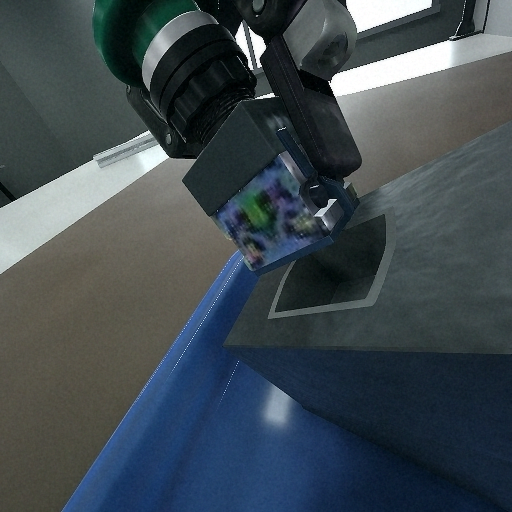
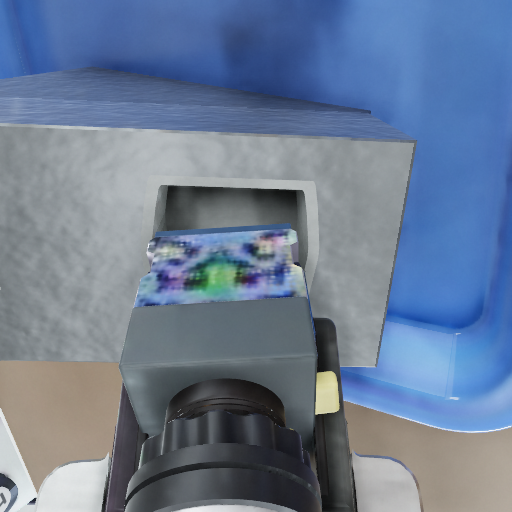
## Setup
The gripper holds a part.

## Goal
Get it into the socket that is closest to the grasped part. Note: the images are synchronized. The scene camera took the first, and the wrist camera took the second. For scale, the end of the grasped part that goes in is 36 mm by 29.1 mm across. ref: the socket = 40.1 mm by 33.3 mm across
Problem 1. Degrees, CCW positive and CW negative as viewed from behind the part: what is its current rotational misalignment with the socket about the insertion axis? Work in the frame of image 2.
6.2°

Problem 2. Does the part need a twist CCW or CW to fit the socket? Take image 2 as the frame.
It needs a 6.2° twist CW.

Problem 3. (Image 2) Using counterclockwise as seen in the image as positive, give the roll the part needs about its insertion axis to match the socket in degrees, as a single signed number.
-6.2

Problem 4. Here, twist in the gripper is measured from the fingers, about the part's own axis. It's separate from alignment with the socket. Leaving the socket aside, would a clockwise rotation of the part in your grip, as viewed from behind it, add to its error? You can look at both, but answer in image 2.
No

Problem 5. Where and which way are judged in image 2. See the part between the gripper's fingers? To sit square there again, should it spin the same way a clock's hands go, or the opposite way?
It should spin the same way as a clock's hands, by 4.2°.

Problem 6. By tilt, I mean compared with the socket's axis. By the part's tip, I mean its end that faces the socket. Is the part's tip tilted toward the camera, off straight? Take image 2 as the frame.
Yes.

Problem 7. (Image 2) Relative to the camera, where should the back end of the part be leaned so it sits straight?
Toward the camera

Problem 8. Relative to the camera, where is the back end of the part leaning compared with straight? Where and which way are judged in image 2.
Away from the camera

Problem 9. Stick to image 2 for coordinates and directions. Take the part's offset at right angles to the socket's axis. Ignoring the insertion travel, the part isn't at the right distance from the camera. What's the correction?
Bring it closer to the camera.

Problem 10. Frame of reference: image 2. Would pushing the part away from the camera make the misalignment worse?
Yes
